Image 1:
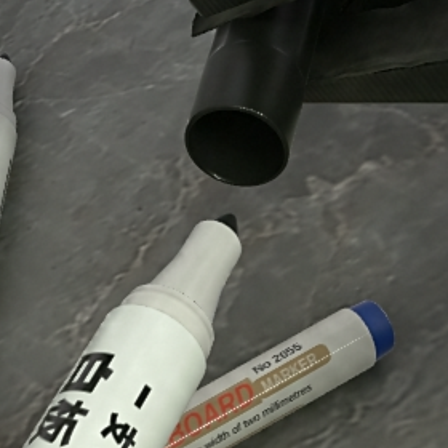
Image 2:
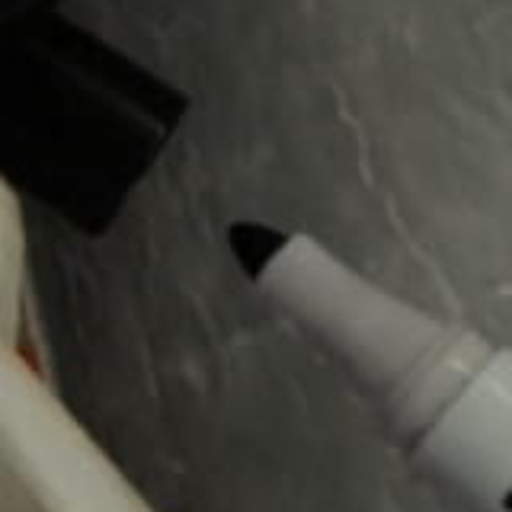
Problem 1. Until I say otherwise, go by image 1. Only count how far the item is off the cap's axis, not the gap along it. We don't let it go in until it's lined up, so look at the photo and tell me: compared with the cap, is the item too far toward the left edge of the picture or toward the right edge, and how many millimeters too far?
Toward the right edge, 1.9 mm
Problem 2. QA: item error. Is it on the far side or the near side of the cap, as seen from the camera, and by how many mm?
Far side, 2.3 mm
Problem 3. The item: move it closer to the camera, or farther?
Closer
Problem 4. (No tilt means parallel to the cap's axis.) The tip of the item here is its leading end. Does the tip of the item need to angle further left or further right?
Further left
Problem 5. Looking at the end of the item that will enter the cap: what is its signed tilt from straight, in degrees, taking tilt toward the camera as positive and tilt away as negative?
-7°
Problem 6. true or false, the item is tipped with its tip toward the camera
false
